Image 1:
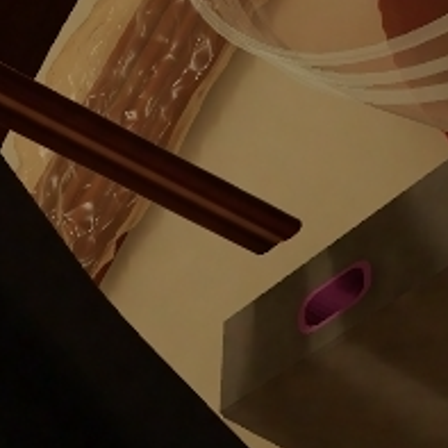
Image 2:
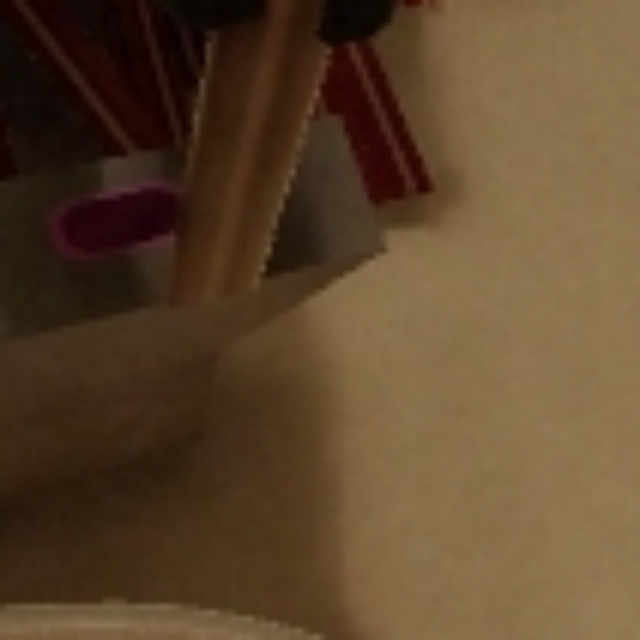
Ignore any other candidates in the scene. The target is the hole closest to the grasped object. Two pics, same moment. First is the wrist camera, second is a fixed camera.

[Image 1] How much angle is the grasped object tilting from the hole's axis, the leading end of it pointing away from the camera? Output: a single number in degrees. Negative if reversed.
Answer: 11
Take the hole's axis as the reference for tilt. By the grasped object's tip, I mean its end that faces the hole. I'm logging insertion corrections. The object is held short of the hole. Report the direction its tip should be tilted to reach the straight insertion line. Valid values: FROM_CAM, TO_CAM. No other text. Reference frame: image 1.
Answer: TO_CAM
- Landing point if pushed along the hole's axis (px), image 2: [199, 298]
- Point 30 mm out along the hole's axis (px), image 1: [43, 138]
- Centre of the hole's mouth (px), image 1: [333, 297]
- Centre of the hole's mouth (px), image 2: [124, 220]
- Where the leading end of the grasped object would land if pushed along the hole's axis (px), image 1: [311, 255]
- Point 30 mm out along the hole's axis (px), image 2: [234, 112]
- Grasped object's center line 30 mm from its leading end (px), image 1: [18, 103]
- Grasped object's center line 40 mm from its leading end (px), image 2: [268, 58]
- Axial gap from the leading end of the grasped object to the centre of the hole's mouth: 3.7 mm
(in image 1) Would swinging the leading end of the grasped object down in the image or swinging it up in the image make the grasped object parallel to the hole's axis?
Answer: Down
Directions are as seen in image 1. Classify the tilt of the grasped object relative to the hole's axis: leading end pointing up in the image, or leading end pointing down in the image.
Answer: Up
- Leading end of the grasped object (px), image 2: [212, 289]
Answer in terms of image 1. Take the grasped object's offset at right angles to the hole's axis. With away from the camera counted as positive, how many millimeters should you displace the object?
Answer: -6.7 mm
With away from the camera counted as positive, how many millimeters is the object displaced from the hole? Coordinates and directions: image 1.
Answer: 6.7 mm
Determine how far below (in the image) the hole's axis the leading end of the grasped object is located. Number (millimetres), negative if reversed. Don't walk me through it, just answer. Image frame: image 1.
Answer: -2.4
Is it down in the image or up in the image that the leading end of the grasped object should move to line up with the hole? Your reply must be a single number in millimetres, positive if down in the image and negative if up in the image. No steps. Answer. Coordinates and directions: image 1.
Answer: 2.4
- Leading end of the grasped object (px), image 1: [278, 237]
